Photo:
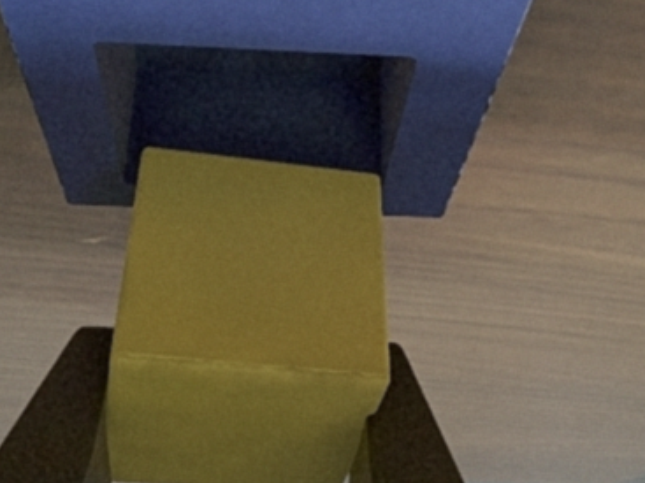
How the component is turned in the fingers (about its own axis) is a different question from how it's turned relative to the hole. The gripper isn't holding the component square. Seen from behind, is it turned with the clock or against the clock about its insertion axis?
It's turned with the clock.

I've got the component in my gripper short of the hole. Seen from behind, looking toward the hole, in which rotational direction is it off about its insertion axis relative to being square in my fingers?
Clockwise

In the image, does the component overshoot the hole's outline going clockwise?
Yes.

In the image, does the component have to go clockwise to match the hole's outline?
No.

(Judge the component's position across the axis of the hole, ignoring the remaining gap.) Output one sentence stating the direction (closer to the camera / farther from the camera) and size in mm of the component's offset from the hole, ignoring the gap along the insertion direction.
The component is 17.4 mm farther from the camera.

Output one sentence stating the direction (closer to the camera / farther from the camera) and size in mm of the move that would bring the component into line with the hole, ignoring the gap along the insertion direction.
Move it 17.4 mm closer to the camera.

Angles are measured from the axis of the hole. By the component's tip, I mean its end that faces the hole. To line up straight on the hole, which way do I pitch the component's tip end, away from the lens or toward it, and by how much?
Toward the lens, 14°

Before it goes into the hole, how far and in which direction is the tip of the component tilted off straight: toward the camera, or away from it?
14° away from the camera
